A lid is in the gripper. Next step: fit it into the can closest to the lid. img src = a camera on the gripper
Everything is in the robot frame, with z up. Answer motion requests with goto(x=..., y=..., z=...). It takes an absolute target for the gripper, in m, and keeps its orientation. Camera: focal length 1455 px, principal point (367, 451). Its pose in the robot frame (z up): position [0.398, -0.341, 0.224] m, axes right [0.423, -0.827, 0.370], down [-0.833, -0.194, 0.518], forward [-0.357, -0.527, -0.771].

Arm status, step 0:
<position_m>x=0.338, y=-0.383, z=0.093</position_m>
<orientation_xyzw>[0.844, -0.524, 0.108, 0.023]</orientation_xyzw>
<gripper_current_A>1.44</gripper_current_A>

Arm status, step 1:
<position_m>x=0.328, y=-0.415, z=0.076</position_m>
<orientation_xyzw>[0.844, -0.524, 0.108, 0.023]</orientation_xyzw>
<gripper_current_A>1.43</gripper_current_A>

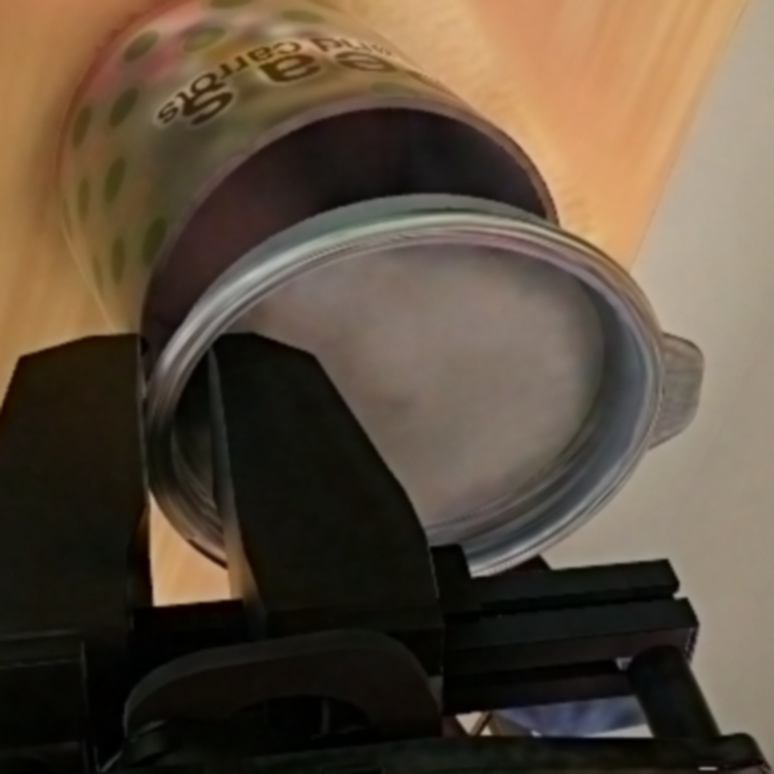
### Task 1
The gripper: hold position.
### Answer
goto(x=0.328, y=-0.415, z=0.076)

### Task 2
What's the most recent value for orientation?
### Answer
[0.844, -0.524, 0.108, 0.023]

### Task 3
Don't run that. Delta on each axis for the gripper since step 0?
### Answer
x=-0.010, y=-0.032, z=-0.017
